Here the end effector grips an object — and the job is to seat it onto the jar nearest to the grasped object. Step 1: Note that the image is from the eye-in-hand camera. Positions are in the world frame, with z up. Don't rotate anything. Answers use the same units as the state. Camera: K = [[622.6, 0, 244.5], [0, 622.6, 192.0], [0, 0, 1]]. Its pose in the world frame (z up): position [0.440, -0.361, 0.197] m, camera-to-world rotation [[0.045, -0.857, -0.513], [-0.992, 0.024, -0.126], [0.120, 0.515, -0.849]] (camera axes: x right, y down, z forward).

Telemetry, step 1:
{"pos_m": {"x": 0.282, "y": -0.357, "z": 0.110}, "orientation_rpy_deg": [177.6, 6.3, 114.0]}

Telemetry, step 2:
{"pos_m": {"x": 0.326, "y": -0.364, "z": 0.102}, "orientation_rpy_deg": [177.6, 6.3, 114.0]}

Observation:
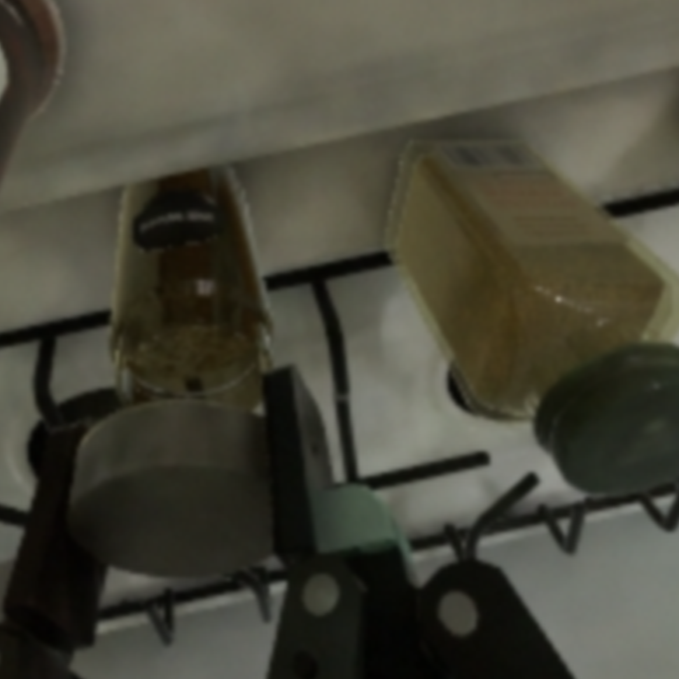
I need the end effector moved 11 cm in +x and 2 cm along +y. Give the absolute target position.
{"x": 0.436, "y": -0.344, "z": 0.102}
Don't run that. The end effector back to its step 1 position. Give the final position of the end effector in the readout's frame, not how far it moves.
{"x": 0.282, "y": -0.357, "z": 0.110}
